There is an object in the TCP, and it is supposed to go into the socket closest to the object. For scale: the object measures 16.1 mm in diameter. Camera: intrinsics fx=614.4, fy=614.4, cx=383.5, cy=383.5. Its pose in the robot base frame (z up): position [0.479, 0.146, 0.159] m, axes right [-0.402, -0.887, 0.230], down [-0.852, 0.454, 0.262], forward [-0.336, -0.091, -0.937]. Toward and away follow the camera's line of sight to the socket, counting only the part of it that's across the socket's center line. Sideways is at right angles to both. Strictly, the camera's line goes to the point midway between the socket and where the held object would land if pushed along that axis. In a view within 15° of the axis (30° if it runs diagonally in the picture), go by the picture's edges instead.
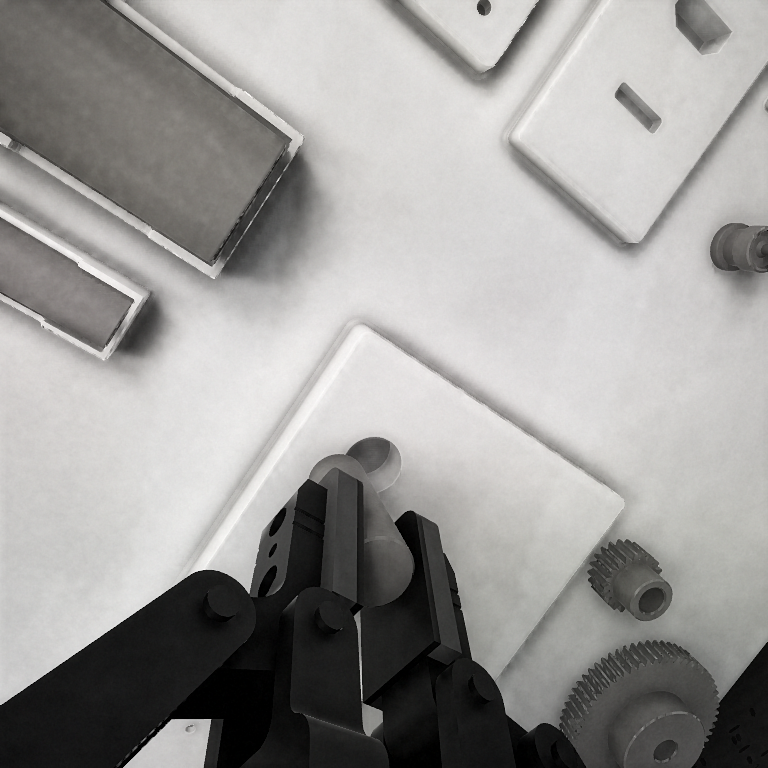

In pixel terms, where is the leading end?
(336, 480)
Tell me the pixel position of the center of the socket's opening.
(372, 465)
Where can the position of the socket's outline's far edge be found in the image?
(383, 490)
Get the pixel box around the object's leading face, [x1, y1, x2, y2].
[308, 453, 364, 507]
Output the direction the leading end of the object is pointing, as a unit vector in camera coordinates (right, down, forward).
[-0.24, -0.23, 0.94]
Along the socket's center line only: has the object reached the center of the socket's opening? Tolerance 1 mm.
Yes
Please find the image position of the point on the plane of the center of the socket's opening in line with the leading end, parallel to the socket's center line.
(336, 480)
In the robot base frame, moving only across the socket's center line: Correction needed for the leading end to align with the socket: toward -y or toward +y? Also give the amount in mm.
-y, 10.8 mm
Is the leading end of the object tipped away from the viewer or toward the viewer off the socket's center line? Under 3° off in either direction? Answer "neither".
neither
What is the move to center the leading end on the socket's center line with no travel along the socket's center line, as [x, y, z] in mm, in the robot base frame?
[-1.2, -10.8, 0.0]
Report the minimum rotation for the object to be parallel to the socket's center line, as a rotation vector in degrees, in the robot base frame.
[-1, -1, 0]
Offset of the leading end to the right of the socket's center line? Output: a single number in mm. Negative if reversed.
-10.8
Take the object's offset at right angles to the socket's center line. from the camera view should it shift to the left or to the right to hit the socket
to the right
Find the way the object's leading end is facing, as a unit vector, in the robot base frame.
[-0.02, 0.02, -1.00]
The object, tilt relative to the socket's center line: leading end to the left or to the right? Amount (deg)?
Left, 1.1°
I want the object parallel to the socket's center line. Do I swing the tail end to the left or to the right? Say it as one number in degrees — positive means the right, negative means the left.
-1.1
